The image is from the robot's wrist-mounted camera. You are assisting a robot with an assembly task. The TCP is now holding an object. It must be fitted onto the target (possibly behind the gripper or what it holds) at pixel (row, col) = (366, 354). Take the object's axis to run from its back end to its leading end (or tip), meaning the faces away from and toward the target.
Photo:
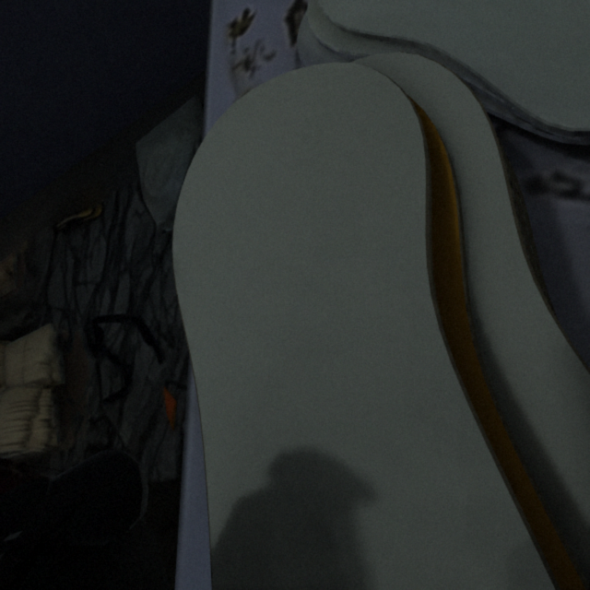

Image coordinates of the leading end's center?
(306, 328)

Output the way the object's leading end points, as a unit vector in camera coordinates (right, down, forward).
[0.39, 0.51, 0.76]

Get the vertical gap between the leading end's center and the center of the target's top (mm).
20.0 mm

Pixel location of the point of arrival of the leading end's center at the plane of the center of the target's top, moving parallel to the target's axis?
(345, 348)

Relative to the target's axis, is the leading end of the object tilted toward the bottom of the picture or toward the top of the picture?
Down

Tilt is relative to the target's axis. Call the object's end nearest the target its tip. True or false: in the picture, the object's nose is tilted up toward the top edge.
False

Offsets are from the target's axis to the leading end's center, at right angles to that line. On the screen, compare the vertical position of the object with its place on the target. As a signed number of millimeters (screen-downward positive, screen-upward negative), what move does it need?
+3.0 mm

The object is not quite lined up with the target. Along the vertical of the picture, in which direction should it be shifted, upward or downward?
Downward

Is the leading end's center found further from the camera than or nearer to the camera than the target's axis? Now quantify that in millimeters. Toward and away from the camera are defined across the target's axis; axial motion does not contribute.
Further, 4.6 mm

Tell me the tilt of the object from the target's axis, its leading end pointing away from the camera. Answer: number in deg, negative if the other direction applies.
1

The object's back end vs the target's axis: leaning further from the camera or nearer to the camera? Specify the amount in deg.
Nearer, 1 deg
